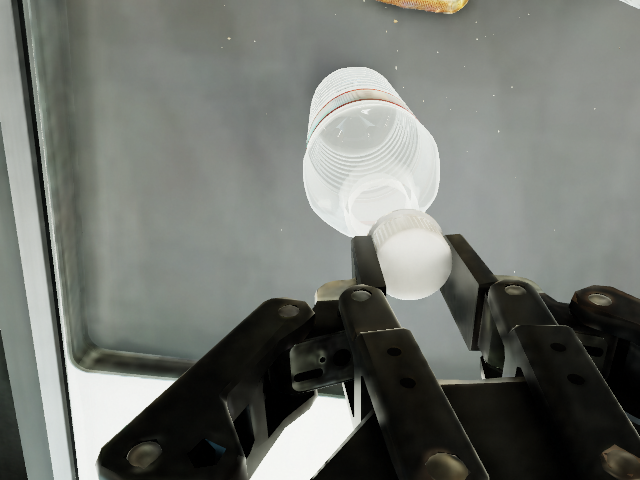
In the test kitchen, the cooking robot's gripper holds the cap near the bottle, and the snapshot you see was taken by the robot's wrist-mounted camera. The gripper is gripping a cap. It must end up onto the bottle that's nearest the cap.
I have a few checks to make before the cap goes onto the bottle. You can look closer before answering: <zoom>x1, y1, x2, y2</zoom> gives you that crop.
<zoom>320, 160, 480, 320</zoom>
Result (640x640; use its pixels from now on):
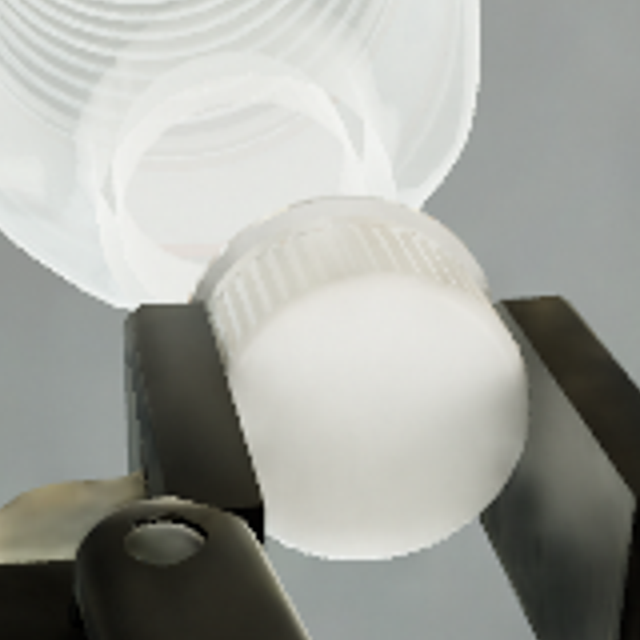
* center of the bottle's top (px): (243, 218)
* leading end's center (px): (334, 341)
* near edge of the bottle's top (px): (211, 104)
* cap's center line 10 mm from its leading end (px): (357, 392)
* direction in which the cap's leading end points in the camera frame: [-0.04, -0.40, 0.91]
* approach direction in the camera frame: [0.02, -0.43, 0.90]
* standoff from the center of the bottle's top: 9.3 mm
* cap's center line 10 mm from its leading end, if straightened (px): (350, 396)
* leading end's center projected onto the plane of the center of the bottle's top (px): (320, 295)
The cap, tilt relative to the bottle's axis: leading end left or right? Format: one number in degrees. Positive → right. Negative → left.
-4
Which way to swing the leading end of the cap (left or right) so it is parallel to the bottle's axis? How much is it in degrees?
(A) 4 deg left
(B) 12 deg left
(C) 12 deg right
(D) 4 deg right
D
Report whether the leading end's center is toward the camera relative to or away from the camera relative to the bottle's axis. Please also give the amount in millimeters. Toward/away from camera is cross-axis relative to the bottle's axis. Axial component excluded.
9.3 mm away
